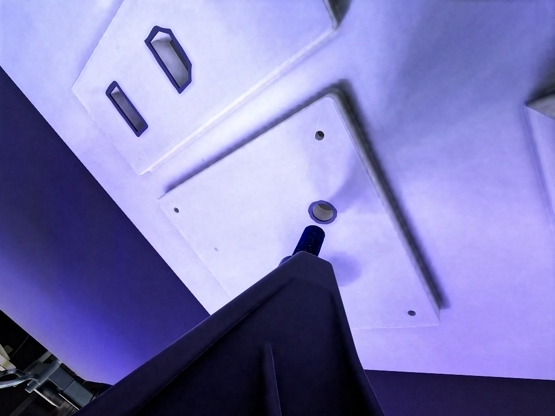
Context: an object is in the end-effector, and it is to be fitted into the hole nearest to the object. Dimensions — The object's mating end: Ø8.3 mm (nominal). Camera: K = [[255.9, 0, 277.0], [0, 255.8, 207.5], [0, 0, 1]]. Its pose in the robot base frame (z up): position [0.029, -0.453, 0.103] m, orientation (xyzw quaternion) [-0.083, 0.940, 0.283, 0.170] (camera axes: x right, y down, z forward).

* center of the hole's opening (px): (322, 212)
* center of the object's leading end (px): (314, 233)
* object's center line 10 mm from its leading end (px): (307, 250)
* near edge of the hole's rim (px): (325, 204)
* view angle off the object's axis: 40°
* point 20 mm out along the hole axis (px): (309, 242)
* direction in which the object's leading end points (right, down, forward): [0.37, -0.52, 0.77]
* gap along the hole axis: 12.3 mm
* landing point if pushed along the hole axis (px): (321, 216)
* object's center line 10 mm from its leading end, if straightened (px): (307, 249)
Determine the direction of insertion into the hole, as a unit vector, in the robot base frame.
[0.00, 0.00, -1.00]
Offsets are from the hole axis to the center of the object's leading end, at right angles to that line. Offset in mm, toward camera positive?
-1.7 mm
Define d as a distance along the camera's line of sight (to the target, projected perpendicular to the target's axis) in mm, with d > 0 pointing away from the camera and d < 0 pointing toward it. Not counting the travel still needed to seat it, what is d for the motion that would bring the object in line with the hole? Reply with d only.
-1.7
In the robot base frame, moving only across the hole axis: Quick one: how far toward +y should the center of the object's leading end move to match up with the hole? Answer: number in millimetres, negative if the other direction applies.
-1.7
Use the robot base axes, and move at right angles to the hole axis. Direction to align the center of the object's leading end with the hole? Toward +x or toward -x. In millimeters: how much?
+x, 0.1 mm
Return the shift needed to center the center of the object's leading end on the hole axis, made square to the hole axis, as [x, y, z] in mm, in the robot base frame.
[0.1, -1.7, 0.0]
